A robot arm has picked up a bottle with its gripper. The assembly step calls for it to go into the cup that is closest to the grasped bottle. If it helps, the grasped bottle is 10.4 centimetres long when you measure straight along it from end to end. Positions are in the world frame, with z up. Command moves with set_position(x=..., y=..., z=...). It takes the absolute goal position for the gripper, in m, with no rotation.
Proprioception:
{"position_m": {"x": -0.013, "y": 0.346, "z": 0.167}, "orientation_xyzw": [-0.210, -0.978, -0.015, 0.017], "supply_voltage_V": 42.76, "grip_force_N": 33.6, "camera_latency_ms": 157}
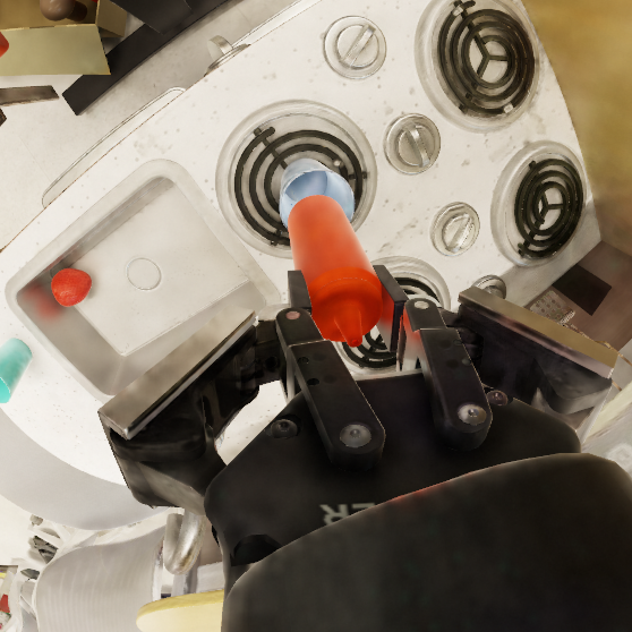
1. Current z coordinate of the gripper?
0.167
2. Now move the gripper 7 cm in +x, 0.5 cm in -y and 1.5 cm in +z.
set_position(x=0.057, y=0.341, z=0.182)
